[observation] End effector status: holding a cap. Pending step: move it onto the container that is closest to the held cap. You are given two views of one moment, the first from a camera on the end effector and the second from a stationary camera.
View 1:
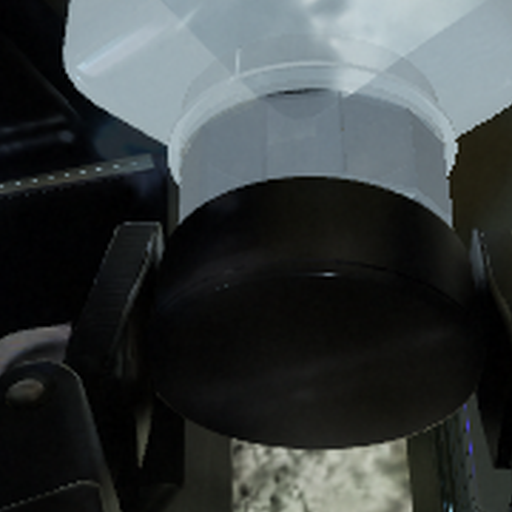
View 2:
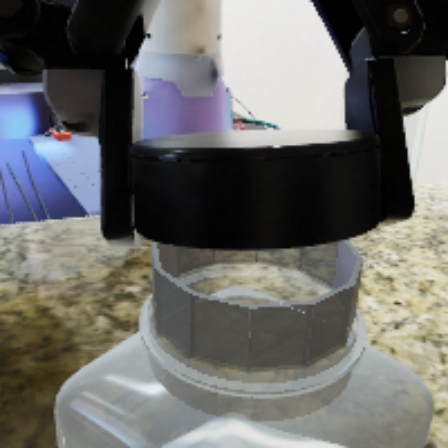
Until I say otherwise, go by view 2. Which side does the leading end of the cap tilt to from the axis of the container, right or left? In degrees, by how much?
6° right
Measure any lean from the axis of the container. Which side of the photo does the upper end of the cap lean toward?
The left.
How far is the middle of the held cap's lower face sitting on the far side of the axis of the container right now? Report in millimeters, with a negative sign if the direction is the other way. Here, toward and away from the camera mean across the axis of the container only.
-0.2
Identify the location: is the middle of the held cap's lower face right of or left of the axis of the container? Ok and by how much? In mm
0.4 mm left
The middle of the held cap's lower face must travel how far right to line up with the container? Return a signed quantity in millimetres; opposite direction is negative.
0.4
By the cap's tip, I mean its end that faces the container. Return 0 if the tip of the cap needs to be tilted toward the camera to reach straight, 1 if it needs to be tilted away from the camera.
1
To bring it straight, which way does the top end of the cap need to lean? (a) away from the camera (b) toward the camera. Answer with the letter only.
b
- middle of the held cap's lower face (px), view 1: (318, 286)
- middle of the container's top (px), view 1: (318, 247)
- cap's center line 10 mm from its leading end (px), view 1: (317, 333)
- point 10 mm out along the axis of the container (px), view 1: (321, 298)
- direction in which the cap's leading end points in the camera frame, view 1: [-0.01, -0.79, 0.62]
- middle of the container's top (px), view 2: (256, 250)
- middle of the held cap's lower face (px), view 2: (256, 221)
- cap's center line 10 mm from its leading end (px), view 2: (255, 177)
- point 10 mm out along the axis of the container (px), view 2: (259, 211)
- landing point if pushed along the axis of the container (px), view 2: (254, 250)
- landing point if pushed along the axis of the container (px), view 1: (316, 247)
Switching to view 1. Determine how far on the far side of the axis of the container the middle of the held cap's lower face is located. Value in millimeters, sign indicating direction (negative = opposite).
0.1
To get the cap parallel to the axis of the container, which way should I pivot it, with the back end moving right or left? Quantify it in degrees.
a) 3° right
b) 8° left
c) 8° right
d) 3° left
a
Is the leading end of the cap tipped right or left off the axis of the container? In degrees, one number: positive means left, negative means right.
-3
